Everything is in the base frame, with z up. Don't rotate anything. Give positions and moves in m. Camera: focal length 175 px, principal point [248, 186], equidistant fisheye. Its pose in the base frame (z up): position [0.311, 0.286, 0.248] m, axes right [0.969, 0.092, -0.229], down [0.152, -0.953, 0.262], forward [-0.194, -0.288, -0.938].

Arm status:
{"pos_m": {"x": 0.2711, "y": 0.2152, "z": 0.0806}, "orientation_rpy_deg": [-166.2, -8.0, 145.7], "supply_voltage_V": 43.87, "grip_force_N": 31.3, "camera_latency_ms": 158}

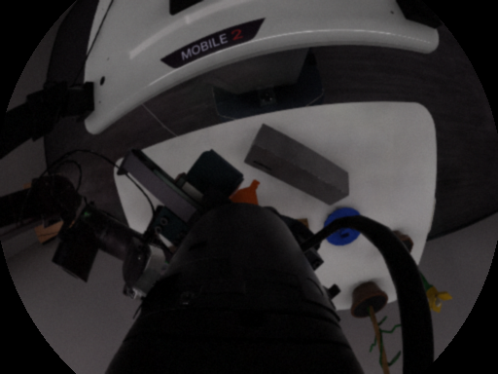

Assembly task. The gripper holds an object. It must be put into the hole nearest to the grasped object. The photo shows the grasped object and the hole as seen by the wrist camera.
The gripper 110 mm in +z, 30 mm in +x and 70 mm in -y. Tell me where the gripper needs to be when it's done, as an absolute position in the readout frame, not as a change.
{"x": 0.3011, "y": 0.1452, "z": 0.1906}
